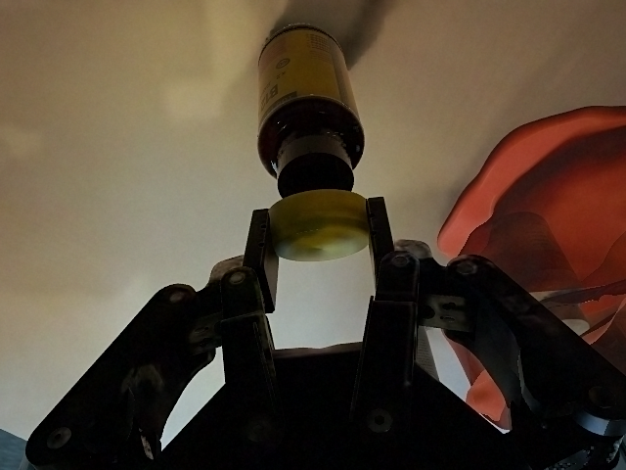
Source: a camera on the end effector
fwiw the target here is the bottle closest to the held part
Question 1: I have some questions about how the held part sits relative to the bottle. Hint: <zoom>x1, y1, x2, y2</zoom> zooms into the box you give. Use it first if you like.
<zoom>190, 110, 380, 300</zoom>
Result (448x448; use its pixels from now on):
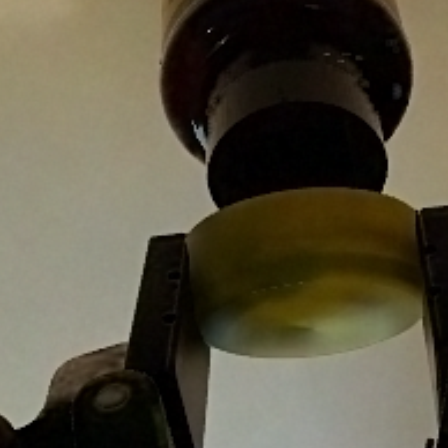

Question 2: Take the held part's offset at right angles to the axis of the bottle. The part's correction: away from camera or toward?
Away from the camera.

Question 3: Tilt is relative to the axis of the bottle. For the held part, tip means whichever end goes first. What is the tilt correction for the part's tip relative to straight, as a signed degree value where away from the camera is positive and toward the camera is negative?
+22.6°
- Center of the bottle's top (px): (298, 175)
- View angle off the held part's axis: 66.5 degrees
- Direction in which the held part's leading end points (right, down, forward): [-0.10, -0.93, 0.36]
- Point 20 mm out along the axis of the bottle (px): (306, 252)

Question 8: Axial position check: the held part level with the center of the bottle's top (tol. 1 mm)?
No
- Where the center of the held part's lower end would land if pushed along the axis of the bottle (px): (295, 167)
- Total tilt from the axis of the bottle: 22.6 degrees
